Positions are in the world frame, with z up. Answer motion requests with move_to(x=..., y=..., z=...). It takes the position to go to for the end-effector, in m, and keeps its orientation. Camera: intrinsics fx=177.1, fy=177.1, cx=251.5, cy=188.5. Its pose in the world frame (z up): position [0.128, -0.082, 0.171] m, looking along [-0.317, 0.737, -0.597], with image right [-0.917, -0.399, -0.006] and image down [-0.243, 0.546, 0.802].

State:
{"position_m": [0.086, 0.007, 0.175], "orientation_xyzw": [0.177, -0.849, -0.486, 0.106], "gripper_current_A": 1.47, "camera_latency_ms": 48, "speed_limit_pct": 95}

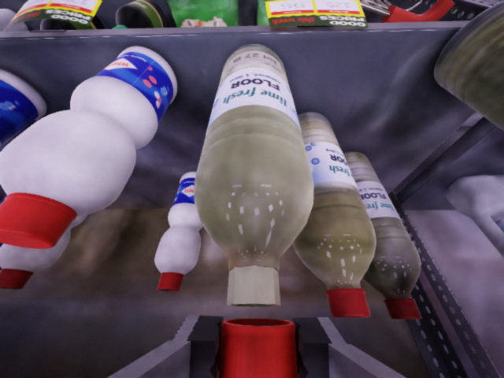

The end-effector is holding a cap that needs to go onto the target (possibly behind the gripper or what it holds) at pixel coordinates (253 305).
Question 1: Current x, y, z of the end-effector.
[0.086, 0.007, 0.175]
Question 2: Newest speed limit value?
95%
